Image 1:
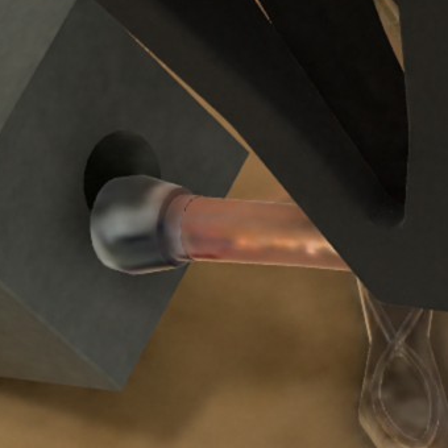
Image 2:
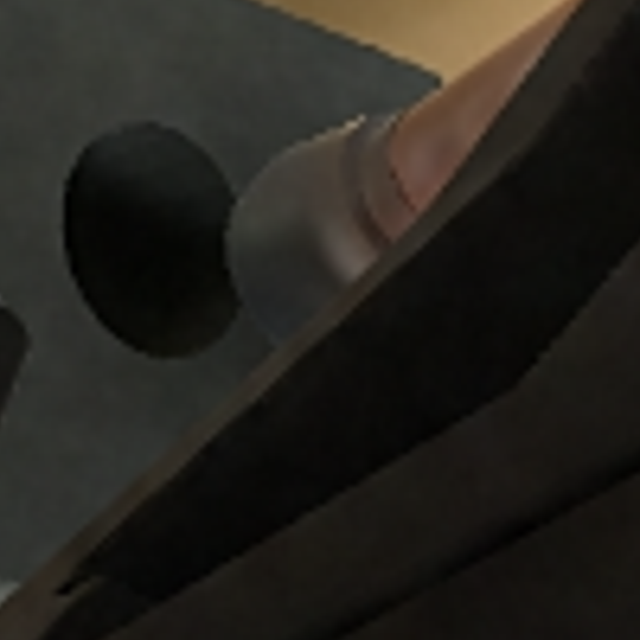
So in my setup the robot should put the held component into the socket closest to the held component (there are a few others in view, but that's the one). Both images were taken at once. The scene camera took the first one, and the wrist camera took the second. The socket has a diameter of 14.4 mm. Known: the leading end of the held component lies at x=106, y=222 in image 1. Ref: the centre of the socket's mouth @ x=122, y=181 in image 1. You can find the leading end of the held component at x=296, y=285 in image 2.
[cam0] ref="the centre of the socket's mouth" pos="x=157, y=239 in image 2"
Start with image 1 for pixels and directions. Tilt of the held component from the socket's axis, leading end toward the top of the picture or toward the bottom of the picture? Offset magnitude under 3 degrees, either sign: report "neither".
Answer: neither
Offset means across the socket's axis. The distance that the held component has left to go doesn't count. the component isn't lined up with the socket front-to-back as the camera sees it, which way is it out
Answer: forward, toward the camera
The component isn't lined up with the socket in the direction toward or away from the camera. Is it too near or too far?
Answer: Too near
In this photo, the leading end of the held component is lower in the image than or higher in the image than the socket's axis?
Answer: Lower
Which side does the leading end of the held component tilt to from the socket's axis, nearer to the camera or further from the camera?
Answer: Nearer
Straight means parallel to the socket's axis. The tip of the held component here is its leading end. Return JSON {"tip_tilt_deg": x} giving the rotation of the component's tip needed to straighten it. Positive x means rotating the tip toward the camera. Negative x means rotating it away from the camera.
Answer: {"tip_tilt_deg": -14}
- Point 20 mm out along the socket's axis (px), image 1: x=217, y=186
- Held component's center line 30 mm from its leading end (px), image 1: x=287, y=234
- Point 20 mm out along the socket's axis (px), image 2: x=391, y=166
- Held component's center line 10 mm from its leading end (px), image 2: x=394, y=215
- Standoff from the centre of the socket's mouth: 4 mm
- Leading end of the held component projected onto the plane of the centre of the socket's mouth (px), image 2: x=256, y=297
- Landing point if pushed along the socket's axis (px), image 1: x=89, y=221
